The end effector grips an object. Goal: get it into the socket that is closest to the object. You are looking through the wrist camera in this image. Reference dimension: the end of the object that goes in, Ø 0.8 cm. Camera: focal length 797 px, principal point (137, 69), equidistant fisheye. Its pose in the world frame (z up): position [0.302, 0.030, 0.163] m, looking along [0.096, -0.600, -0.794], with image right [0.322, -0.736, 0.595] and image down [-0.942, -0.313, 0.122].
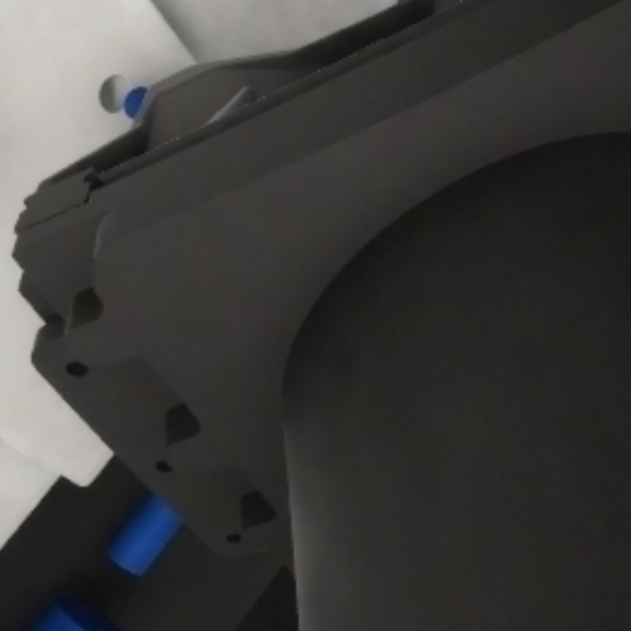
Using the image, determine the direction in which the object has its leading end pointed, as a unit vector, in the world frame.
[0.10, -0.16, -0.98]
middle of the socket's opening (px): (115, 93)
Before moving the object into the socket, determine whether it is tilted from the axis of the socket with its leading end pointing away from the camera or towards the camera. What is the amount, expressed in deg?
Hard to tell from this view: somewhere between 14° towards and 14° away. A closer look or another angle would help.
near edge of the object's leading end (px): (123, 99)
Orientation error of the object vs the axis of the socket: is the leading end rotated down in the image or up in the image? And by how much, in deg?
Hard to tell from this view: somewhere between 19° up and 9° down. A closer look or another angle would help.
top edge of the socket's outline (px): (120, 75)
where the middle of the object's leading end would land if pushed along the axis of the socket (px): (127, 100)
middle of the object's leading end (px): (138, 103)
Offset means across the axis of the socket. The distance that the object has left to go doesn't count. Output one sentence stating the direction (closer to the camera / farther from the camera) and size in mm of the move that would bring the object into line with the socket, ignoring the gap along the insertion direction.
Move it 4.0 mm closer to the camera.
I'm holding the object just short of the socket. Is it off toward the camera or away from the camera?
It's off away from the camera.
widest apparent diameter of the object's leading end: 34 px
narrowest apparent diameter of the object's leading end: 29 px
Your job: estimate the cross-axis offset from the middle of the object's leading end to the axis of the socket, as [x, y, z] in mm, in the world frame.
[0.4, 4.0, 0.0]
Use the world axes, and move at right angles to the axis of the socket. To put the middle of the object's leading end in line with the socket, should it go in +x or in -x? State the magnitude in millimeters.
+x, 0.4 mm
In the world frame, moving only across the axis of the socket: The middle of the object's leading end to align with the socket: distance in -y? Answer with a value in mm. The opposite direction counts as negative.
-4.0
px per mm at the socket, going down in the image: 4.2
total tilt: 11°
